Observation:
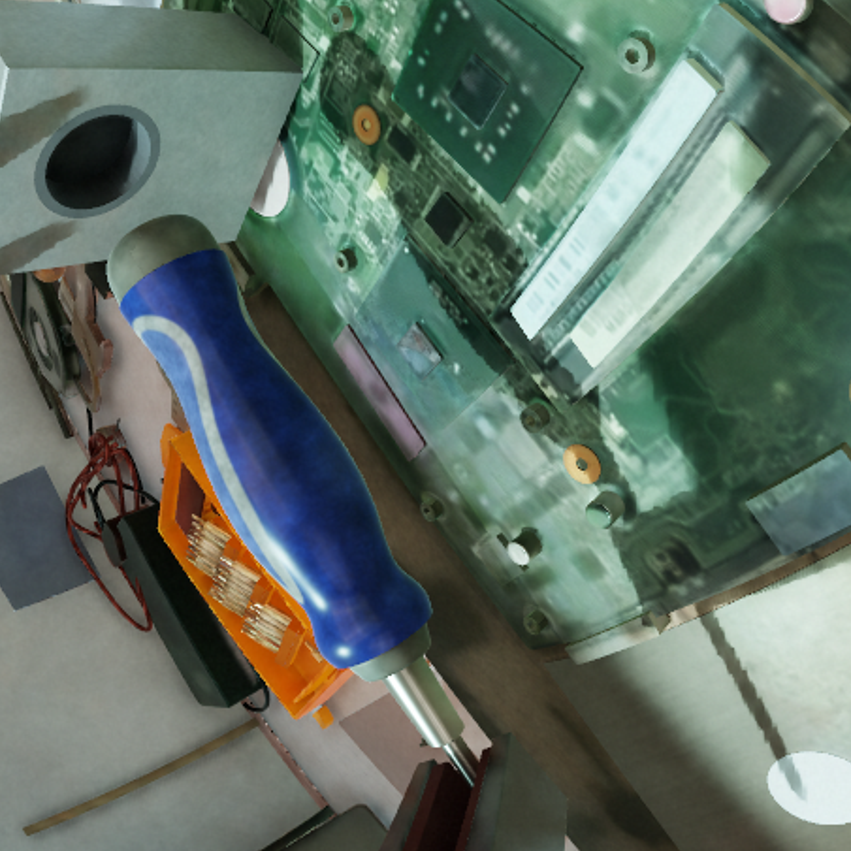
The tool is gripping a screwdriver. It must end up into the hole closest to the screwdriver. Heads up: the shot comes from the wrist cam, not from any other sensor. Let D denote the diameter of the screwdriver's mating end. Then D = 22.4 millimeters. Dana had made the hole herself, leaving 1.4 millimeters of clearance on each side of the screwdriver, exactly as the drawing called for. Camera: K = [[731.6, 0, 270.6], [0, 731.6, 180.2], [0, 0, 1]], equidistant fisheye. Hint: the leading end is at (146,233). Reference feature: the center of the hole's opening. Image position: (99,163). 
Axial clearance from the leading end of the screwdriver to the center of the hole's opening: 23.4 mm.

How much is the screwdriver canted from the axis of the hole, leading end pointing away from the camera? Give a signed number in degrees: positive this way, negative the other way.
-14
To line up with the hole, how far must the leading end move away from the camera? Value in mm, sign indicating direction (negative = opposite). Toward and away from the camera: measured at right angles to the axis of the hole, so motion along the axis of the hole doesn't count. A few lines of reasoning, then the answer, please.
Leading end at (146,233), hole at (99,163)
Gap along the axis ≈ 23.4 mm
Pushed straight in, it lands at (99,164)
Its miss has a component of 0.3 px farther from the camera
Scale that way ≈ 3.25 px/mm
Offset = 0.3 / 3.25 = 0.1 mm
Answer: -0.1
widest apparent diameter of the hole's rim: 115 px
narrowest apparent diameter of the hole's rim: 82 px
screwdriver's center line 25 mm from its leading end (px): (205,340)
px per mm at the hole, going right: 4.6
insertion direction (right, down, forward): [-0.55, -0.59, 0.59]
